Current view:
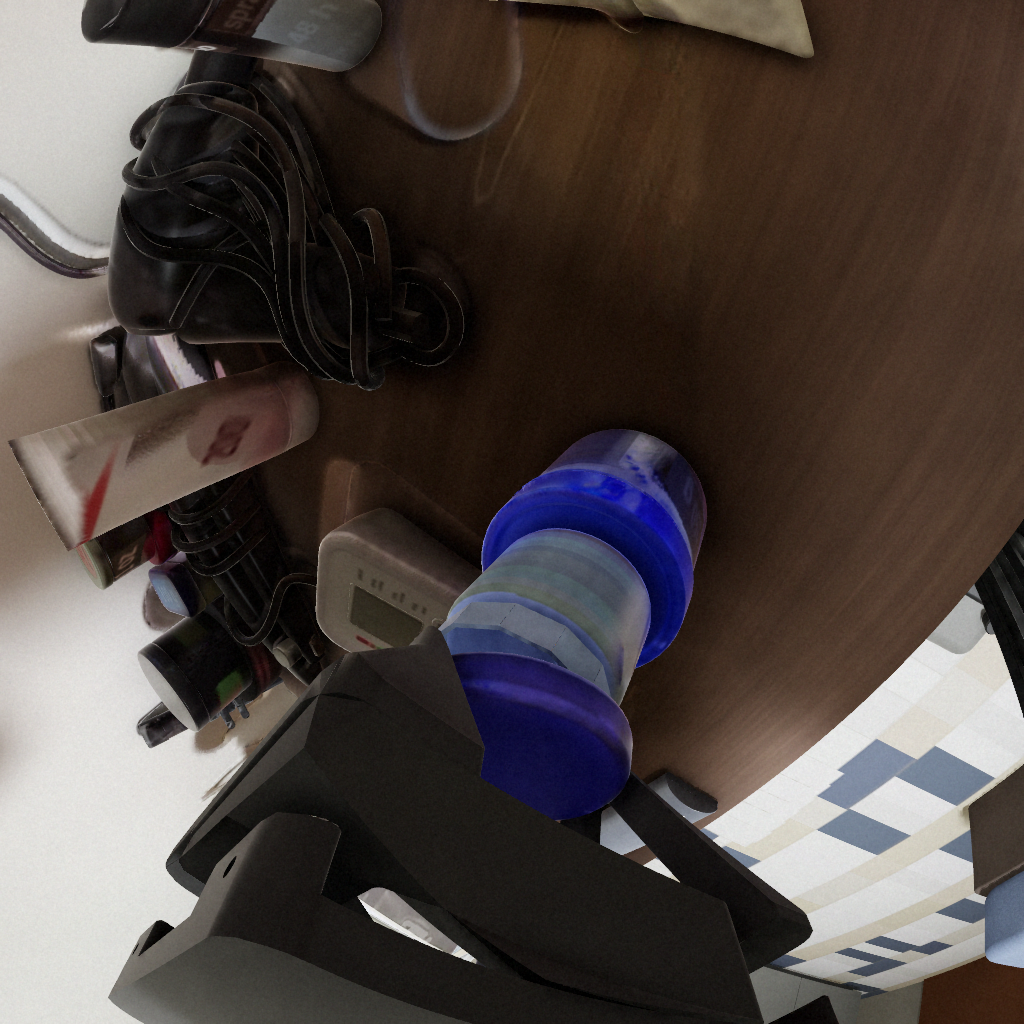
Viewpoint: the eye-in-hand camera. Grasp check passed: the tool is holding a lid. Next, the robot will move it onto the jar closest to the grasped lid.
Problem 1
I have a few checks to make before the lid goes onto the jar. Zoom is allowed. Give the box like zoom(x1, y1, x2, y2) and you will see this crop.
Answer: zoom(330, 510, 730, 910)
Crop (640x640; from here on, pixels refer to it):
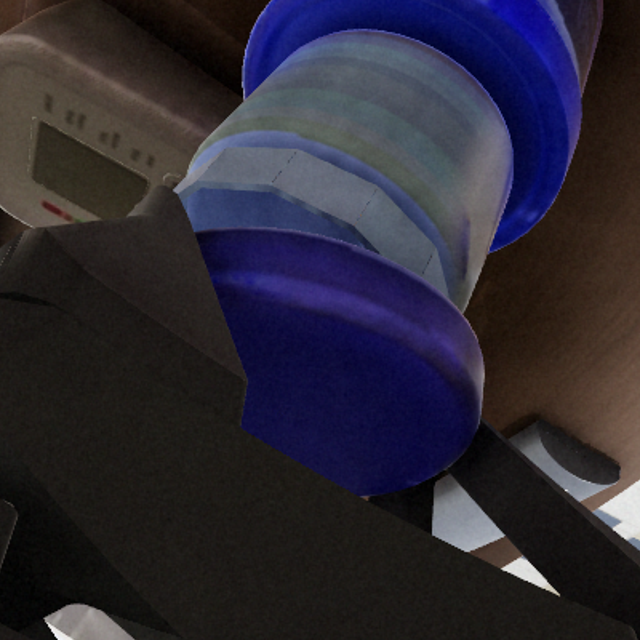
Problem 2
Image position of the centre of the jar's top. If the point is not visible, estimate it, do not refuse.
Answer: [281, 304]
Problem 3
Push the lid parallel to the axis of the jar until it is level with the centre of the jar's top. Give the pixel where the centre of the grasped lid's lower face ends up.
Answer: [320, 312]
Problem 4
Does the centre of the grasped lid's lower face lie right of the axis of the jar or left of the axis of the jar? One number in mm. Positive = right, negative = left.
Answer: 6.3
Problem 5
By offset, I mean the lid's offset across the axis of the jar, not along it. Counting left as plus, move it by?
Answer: 6.3 mm
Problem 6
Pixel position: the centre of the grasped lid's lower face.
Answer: [298, 348]
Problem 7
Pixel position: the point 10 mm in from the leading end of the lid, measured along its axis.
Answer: [285, 398]
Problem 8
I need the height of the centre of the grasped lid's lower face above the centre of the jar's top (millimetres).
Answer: 8.4
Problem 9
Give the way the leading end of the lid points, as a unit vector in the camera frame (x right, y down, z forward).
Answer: [0.20, -0.48, 0.85]
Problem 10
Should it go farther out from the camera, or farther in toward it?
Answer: Farther out from the camera, 4.1 mm.
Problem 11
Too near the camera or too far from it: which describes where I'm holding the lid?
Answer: Too near the camera.
